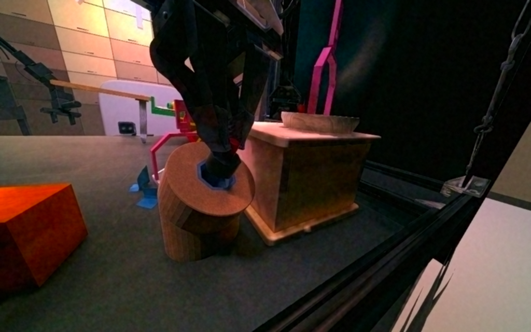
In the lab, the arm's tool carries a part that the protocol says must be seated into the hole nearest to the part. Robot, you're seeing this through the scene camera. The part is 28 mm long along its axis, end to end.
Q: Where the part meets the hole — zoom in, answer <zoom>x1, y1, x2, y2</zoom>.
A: <zoom>170, 130, 270, 230</zoom>
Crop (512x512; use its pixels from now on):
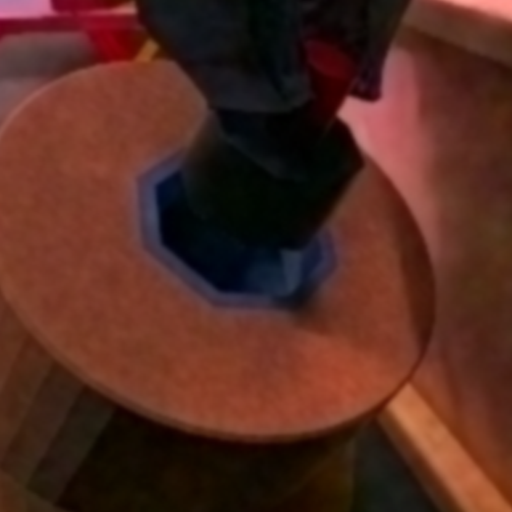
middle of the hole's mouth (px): (242, 223)
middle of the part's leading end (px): (255, 195)
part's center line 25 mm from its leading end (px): (320, 77)
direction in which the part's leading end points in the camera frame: [-0.52, 0.71, 0.47]
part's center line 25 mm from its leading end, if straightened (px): (323, 90)
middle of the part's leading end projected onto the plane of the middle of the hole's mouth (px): (238, 222)
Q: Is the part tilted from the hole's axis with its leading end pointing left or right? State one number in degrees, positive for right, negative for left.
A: 3
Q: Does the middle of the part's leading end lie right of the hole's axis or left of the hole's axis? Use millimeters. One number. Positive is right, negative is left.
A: -0.6
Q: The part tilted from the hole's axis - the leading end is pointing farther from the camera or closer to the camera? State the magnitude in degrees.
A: closer, 6 degrees
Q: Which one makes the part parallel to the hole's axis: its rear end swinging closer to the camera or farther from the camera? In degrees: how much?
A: closer, 6 degrees
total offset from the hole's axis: 0.7 mm
